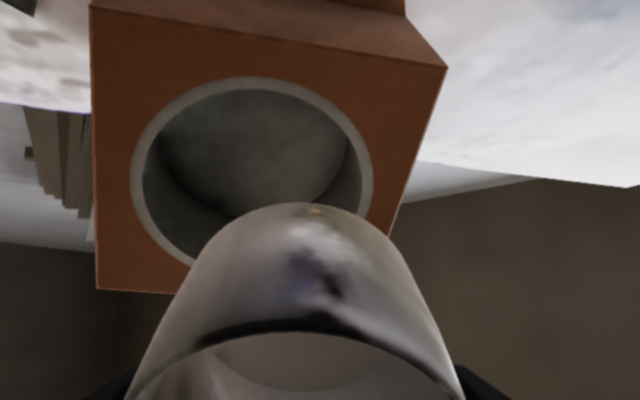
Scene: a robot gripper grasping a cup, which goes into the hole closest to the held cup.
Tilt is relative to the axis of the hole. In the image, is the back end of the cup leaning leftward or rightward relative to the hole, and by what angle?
Leftward, 5°

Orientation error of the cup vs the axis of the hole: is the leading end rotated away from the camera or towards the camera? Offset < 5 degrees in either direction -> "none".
away

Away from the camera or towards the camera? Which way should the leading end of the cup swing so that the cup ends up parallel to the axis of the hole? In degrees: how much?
11 degrees towards

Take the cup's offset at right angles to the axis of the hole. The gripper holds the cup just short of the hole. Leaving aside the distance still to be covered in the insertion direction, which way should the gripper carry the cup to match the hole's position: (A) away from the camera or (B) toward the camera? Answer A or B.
B

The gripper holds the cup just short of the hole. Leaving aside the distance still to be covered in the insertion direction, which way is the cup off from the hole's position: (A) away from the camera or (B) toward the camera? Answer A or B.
A

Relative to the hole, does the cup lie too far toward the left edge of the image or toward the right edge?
It lies too far toward the right edge.

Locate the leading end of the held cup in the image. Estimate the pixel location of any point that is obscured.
(302, 302)

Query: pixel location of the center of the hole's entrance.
(256, 191)

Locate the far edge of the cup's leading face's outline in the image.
(305, 388)

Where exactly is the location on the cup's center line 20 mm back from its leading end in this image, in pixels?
(301, 353)

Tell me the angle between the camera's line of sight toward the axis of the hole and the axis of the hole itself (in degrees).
34

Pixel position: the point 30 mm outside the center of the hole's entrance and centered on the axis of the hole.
(258, 254)

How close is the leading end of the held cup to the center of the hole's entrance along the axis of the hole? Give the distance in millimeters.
39.9 mm

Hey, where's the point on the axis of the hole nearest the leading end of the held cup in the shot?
(258, 280)

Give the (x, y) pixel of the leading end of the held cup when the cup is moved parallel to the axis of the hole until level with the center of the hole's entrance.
(291, 212)
